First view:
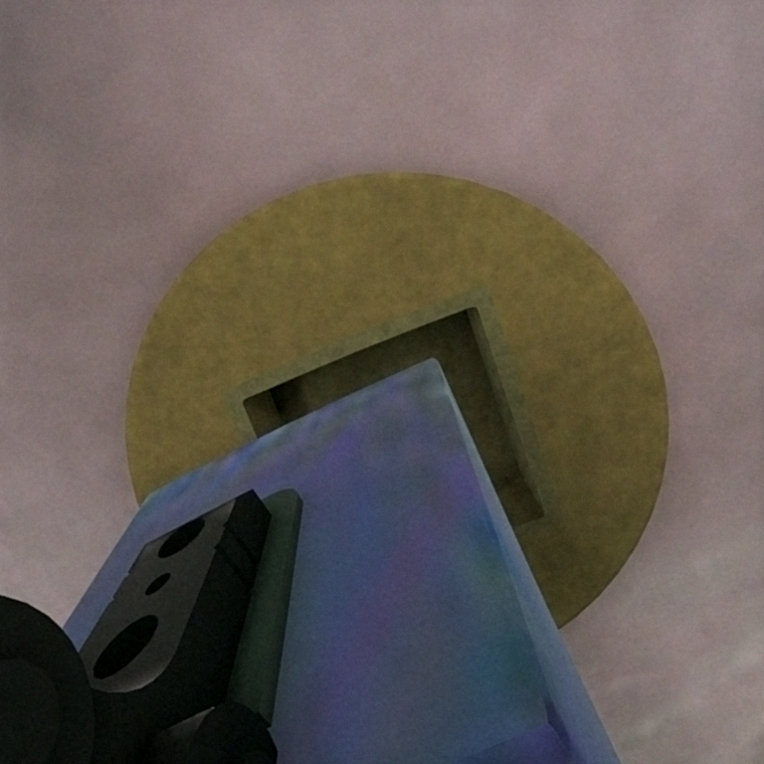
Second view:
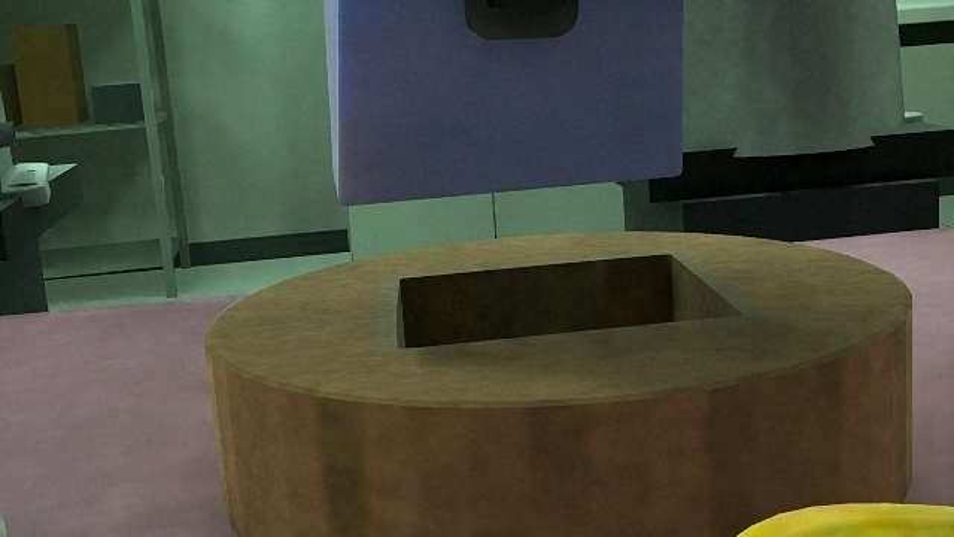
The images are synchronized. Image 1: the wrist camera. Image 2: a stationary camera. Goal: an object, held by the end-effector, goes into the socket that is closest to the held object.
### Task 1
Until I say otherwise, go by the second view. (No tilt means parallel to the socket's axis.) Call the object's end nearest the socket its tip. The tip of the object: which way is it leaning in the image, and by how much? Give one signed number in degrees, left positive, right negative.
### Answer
2°

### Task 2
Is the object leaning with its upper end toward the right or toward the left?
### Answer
Its upper end is leaning toward the right.

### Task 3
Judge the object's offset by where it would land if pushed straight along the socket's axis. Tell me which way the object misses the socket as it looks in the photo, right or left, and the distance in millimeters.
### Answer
Left, 12.2 millimeters

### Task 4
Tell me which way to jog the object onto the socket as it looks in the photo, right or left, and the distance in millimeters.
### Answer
Right, 12.2 millimeters

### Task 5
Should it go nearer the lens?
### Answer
No

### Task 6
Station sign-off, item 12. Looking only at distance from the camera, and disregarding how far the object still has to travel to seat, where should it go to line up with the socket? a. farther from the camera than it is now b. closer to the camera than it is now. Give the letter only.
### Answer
a

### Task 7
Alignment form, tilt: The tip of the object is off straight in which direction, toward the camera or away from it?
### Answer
The tip is off straight by 5° away from the camera.

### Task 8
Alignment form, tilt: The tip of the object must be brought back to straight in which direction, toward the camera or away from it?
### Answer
The tip must be brought back 5° toward the camera.
